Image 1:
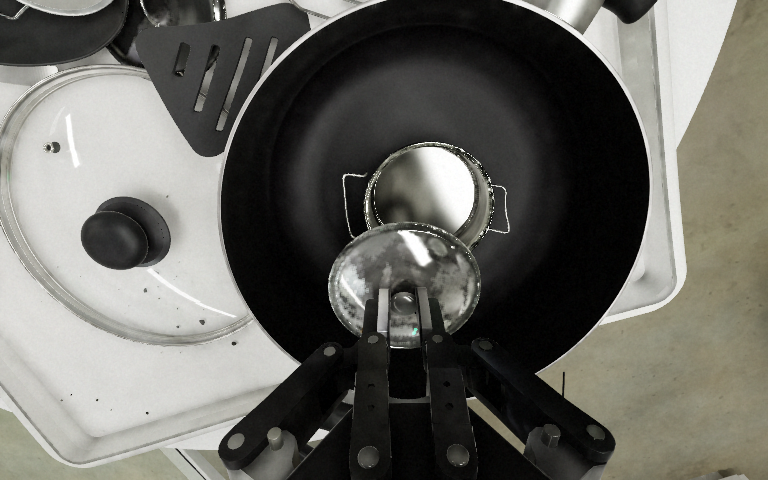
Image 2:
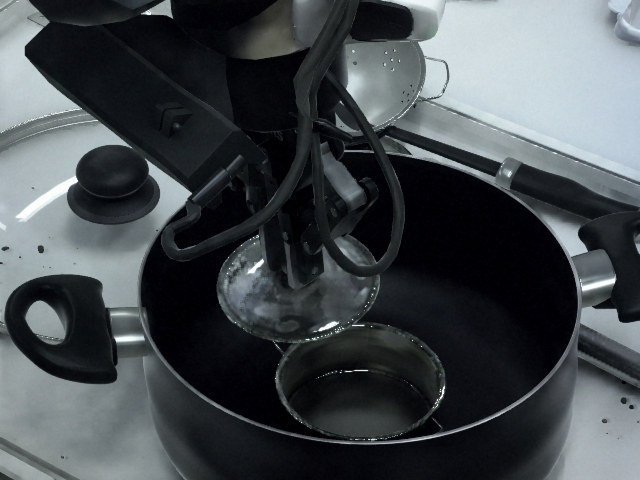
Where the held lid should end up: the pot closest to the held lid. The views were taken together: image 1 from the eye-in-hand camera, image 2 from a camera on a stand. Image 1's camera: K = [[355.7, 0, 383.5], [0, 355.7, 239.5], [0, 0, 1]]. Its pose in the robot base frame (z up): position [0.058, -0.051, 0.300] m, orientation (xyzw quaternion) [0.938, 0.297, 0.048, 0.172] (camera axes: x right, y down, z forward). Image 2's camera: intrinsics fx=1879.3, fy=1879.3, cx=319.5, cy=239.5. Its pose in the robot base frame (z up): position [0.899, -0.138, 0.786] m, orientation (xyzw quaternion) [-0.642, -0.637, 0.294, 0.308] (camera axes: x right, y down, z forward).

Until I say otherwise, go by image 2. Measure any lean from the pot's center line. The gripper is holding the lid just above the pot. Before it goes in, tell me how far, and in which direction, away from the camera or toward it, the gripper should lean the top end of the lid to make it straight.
4 degrees, away from the camera
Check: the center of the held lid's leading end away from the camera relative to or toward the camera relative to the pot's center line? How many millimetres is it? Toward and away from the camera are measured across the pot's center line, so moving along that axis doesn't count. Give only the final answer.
toward, 5.6 mm
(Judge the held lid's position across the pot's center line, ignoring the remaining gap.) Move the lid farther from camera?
Yes
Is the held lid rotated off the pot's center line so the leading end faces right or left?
right
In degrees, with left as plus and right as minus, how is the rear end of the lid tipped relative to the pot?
+4°
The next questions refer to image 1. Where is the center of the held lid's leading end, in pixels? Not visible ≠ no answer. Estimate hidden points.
(404, 290)
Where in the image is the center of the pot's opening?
(432, 239)
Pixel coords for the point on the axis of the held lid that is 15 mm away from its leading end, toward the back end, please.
(405, 305)
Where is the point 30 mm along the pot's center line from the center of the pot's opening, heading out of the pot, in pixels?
(439, 260)
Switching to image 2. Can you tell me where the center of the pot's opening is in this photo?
(359, 285)
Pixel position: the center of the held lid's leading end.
(298, 283)
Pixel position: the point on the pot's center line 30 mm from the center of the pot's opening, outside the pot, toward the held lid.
(360, 243)
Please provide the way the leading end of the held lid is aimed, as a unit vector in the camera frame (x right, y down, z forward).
[0.06, 0.72, 0.69]
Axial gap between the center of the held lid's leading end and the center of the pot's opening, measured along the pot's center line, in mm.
4.9 mm
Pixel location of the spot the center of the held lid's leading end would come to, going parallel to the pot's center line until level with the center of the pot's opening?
(298, 290)
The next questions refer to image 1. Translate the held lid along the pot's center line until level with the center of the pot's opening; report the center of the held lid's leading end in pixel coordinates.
(403, 286)
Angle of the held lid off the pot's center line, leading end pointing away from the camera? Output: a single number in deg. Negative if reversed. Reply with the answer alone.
-6
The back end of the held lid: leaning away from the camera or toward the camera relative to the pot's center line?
away
